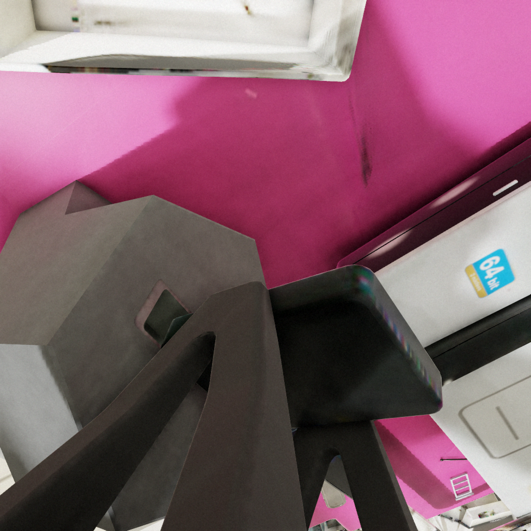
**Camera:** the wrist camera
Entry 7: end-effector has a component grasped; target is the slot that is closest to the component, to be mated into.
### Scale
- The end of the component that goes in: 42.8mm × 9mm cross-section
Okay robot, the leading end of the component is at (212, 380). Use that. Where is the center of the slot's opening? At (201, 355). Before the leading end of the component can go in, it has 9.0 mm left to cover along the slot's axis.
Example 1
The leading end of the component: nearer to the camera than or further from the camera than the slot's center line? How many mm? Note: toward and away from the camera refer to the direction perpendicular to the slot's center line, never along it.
Nearer, 5 mm
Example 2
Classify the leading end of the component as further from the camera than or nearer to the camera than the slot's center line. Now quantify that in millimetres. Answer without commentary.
Nearer, 5 mm
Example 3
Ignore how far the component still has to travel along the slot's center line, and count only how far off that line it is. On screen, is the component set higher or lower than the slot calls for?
lower
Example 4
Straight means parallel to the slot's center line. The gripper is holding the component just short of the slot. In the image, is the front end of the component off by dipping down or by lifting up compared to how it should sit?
down
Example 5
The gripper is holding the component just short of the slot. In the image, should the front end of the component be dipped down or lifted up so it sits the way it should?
up
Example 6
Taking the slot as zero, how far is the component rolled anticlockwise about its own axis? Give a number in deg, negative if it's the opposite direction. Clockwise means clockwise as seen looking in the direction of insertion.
-1
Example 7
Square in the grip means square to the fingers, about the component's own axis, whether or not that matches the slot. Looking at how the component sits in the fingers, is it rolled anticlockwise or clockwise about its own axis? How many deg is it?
Clockwise, 1°
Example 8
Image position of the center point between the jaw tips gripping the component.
(293, 347)
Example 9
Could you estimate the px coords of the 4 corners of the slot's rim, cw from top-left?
(165, 287), (247, 377), (233, 414), (141, 327)
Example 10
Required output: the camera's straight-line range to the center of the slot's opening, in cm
13.7 cm
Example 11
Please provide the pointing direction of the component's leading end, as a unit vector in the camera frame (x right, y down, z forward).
[-0.81, 0.27, 0.53]
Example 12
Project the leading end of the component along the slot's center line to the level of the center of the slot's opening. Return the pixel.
(187, 378)
